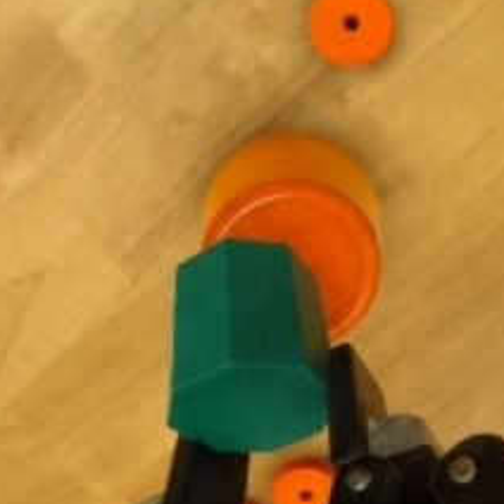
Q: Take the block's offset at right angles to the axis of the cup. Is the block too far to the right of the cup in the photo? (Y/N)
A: N
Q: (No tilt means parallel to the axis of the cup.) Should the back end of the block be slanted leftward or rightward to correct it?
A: It should be slanted leftward.
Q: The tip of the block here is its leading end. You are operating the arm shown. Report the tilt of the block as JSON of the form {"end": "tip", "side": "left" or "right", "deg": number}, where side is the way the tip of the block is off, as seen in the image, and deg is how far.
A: {"end": "tip", "side": "left", "deg": 11}
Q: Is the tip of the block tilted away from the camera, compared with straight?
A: No
